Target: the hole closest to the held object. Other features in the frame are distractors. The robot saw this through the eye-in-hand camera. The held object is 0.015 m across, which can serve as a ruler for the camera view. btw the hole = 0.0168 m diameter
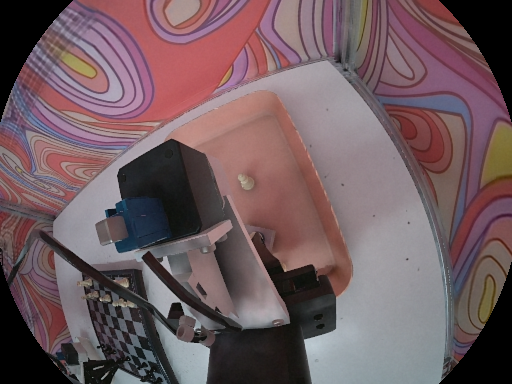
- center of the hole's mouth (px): [257, 238]
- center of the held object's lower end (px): [255, 238]
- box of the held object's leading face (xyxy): [248, 231, 262, 245]
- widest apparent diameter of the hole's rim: 15 px
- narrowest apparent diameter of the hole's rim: 15 px
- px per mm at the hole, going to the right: 0.9
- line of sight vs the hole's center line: 14 deg
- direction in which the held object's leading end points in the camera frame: [0.14, 0.04, 0.99]

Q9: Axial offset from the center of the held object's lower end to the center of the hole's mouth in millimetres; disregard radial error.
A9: Hard to tell from nearly end-on: roughly 0 to 19 mm. A side view would settle it.
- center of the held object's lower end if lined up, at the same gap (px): [256, 238]
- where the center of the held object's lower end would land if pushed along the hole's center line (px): [256, 238]

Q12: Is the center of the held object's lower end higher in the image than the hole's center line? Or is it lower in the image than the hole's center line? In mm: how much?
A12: higher, 0.2 mm

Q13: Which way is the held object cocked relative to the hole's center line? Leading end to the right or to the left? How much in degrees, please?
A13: Unclear from this view: somewhere between 61 deg left and 11 deg right. A closer look or another angle would help.

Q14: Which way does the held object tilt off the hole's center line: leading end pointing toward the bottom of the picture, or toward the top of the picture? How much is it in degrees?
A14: Can't tell exactly from this view: probably between 29 deg up and 43 deg down. I'd look again from closer, or from another side.
